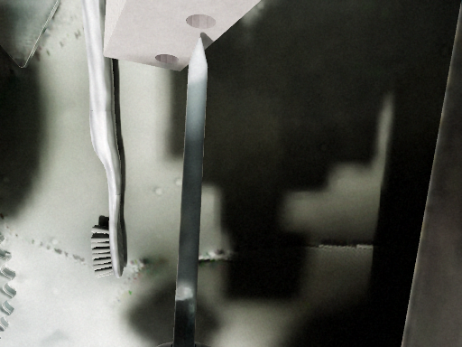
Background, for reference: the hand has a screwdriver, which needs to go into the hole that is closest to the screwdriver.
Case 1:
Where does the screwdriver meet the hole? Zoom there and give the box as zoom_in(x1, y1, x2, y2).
zoom_in(140, 0, 280, 140)
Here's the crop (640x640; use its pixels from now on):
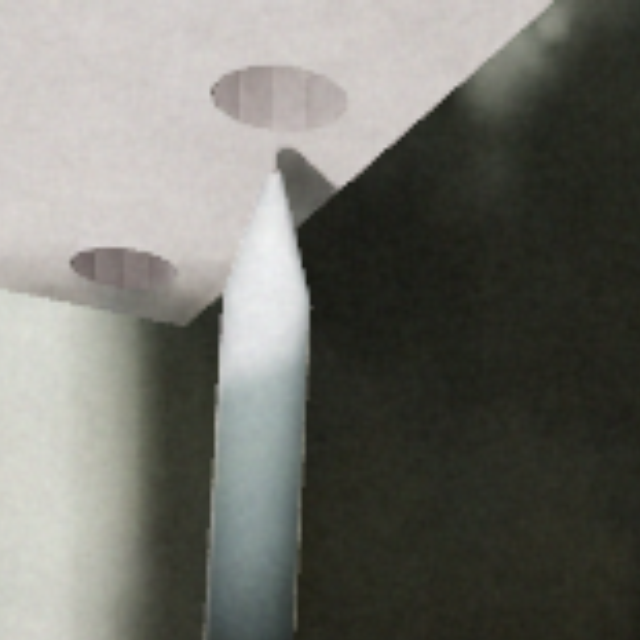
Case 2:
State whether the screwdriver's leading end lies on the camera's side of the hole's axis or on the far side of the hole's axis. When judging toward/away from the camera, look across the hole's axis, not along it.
Far side
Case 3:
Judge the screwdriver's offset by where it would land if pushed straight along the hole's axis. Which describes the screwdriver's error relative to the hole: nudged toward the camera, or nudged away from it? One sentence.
It's nudged away from the camera.
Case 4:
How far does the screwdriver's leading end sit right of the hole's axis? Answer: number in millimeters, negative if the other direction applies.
-0.2
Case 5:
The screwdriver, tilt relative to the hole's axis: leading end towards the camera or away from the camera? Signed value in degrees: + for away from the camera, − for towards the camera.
7
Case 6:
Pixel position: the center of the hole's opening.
(280, 99)
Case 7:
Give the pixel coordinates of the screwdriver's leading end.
(273, 177)
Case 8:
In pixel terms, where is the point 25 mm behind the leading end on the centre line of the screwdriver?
(255, 574)
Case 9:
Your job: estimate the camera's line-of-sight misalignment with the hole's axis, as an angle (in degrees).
64 degrees
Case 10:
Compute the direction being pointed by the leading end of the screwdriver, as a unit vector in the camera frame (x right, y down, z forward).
[0.03, -0.98, 0.18]
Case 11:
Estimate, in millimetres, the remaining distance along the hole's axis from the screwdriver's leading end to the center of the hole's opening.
3.1 mm
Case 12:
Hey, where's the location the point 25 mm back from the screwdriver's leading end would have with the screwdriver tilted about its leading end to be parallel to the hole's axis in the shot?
(257, 586)
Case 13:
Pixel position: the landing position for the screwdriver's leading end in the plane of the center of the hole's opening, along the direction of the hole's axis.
(275, 127)
